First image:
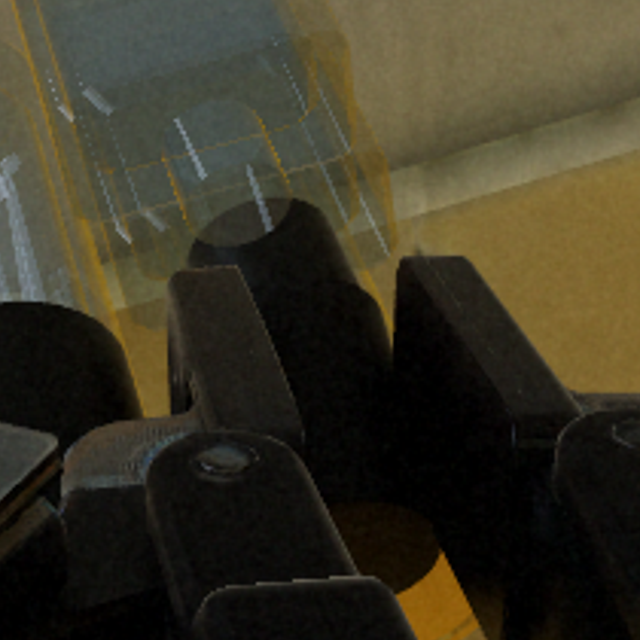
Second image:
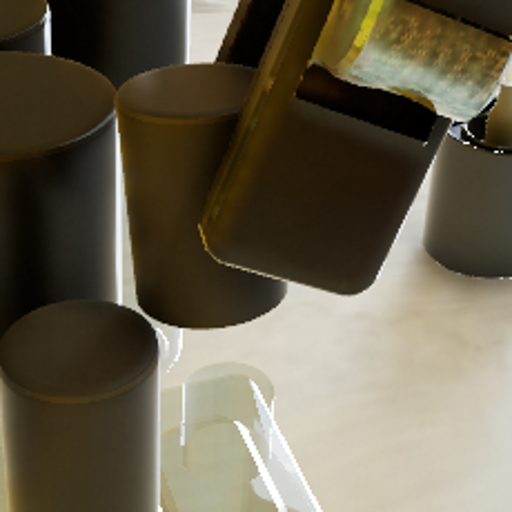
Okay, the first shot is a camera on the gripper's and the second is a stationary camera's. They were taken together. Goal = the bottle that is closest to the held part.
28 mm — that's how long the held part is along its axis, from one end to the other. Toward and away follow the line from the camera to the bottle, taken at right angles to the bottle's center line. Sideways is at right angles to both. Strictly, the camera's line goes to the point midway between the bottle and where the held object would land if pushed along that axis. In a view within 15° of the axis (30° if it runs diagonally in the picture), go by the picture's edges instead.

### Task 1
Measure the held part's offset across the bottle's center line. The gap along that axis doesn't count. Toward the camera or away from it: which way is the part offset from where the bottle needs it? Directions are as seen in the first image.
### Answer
Away

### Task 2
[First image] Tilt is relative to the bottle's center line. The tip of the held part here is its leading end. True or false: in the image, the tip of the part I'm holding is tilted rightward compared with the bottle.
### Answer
True

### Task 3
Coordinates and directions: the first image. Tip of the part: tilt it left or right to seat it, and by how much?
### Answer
Left by 8°

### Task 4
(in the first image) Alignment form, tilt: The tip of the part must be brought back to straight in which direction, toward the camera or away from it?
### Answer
The tip must be brought back 2° away from the camera.
